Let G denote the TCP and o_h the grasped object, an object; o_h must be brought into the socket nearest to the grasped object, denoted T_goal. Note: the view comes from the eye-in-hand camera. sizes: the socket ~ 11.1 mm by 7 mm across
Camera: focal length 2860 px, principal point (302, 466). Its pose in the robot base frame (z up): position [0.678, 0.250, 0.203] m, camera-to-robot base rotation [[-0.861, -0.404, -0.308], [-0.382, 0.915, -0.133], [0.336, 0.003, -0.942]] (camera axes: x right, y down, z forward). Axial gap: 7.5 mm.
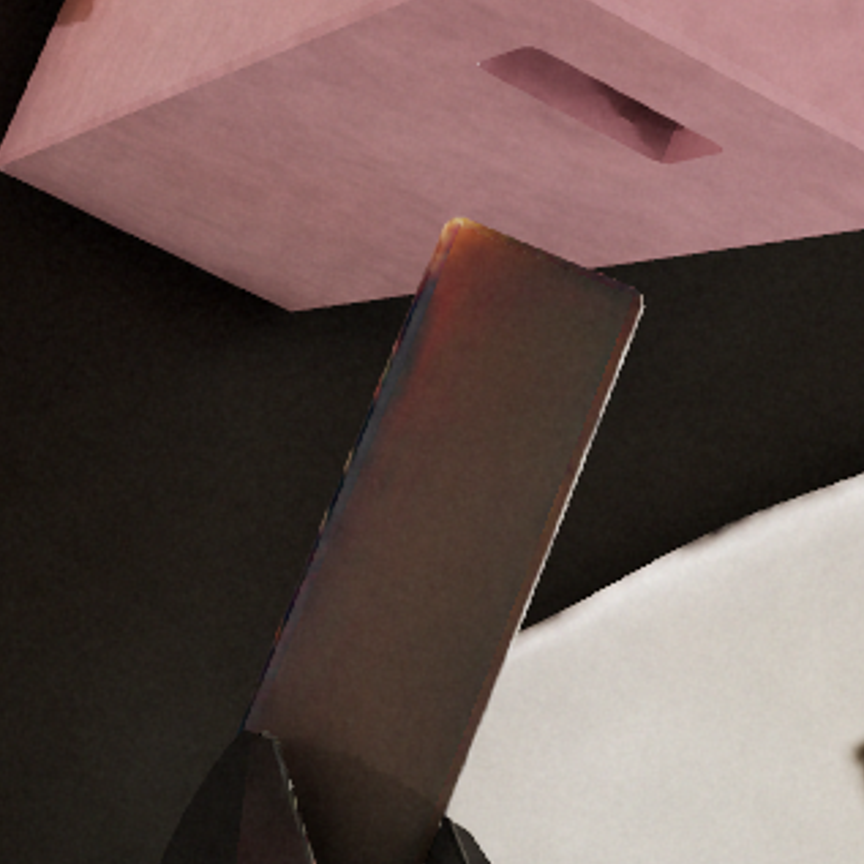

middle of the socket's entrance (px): (599, 107)
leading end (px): (541, 266)
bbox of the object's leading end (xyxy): [435, 206, 652, 324]
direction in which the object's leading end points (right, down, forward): [0.37, -0.90, 0.25]
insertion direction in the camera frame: [0.38, -0.91, 0.13]
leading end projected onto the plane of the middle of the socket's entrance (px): (598, 127)
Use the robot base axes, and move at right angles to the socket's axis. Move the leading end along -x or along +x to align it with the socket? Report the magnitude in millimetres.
+x, 1 mm
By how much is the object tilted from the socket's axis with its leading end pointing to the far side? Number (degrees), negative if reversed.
+7
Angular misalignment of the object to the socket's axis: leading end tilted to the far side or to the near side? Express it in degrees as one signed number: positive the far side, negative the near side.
+7
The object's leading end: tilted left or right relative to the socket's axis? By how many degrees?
0 degrees
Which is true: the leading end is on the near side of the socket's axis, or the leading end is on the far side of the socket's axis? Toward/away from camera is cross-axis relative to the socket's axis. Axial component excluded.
far side
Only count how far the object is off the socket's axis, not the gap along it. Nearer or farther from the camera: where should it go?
nearer
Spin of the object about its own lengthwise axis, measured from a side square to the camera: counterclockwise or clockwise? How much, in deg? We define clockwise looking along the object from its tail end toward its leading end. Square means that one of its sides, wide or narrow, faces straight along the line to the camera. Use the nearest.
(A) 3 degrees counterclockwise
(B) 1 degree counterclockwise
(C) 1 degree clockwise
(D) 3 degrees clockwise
D
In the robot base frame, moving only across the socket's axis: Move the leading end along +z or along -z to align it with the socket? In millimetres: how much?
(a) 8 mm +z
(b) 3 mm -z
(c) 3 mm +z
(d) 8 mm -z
c
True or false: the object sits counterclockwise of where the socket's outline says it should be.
True.
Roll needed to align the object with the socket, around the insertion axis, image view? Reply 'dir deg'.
cw 19
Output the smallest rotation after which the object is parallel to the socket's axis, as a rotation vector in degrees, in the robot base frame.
[-6, 0, 2]
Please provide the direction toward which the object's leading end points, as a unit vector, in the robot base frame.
[-0.03, -0.99, -0.11]
